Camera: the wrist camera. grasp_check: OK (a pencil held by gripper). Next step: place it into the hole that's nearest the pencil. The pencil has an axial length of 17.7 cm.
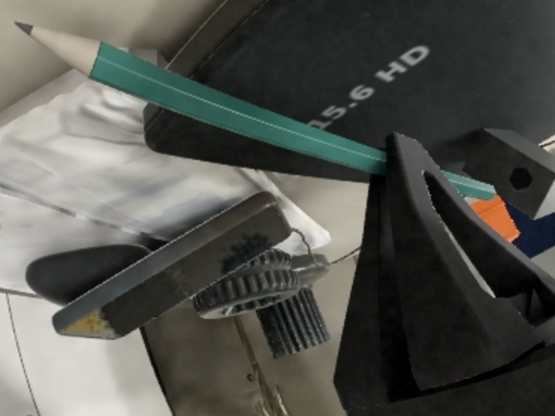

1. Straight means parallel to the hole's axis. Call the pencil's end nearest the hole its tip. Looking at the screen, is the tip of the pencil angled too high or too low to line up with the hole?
Too low
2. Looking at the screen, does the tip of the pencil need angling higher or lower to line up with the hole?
Higher
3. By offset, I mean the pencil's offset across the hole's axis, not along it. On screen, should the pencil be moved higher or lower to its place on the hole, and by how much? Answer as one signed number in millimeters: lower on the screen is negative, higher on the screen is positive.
+4 mm
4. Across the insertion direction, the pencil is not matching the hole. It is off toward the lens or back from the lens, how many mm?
Back from the lens, 5 mm.
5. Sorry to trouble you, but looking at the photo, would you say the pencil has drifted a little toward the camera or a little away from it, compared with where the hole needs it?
away
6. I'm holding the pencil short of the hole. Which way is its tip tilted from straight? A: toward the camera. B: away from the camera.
B
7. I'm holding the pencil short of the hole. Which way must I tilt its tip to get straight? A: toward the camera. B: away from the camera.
A
